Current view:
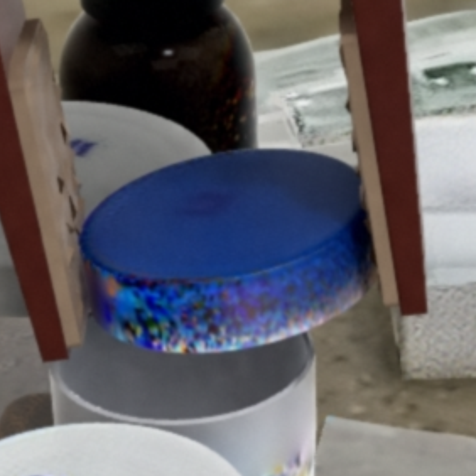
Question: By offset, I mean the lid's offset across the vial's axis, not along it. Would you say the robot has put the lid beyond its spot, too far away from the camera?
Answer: Yes
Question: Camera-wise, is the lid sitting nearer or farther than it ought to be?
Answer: farther
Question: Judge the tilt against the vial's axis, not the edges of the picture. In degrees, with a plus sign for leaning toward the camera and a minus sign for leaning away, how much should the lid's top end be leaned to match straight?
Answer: +3°
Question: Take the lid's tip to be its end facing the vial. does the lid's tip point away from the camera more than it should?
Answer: no
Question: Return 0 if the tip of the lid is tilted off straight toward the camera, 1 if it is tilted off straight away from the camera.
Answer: 0
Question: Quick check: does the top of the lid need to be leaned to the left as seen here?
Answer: No.
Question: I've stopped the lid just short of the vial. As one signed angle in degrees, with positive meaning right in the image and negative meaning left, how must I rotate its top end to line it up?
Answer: 7°
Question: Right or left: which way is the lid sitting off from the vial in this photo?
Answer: right
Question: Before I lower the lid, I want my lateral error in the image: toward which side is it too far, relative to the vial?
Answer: The right.
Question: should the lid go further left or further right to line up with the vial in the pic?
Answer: further left
